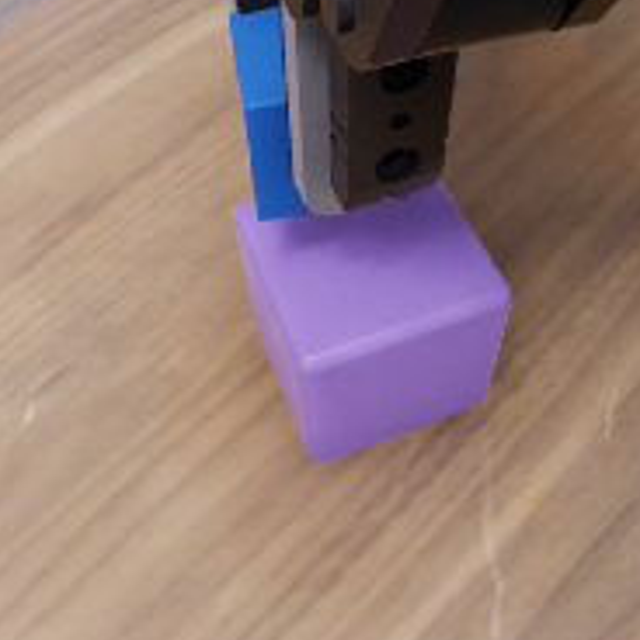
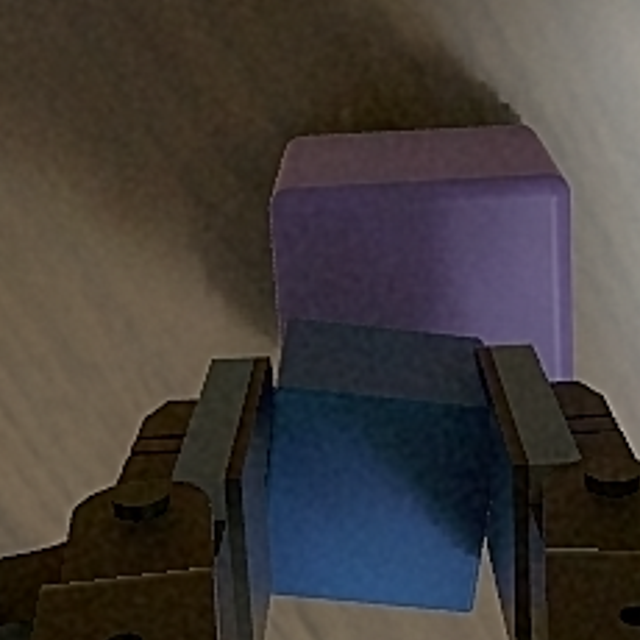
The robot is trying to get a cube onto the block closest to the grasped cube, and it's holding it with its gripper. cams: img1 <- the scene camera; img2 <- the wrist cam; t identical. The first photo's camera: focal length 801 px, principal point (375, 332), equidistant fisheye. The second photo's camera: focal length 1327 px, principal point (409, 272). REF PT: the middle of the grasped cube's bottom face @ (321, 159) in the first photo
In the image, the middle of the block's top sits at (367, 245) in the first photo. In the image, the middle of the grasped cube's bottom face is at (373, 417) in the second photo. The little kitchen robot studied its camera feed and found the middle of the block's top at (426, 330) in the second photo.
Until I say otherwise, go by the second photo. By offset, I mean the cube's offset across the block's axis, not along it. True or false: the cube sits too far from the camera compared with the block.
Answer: True
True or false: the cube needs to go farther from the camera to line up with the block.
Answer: False
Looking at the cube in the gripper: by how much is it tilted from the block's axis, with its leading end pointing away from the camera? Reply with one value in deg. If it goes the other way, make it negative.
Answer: 1
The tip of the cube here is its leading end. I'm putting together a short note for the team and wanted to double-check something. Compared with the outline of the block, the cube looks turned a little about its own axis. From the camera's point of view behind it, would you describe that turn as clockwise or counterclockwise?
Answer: Clockwise
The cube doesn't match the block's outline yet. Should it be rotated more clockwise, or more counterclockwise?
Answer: It should be rotated more counterclockwise.
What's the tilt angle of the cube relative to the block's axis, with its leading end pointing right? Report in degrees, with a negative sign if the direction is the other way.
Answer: -1
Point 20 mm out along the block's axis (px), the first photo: (367, 168)
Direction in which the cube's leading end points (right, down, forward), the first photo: [-0.02, 0.55, 0.84]
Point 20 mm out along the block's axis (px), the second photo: (433, 383)
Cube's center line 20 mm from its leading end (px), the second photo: (376, 485)
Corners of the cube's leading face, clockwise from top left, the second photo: (286, 315), (483, 336), (456, 515), (266, 496)
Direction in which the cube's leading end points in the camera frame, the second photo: [-0.04, -0.28, 0.96]
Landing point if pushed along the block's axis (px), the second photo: (373, 369)
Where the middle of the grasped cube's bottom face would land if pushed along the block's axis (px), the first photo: (325, 224)
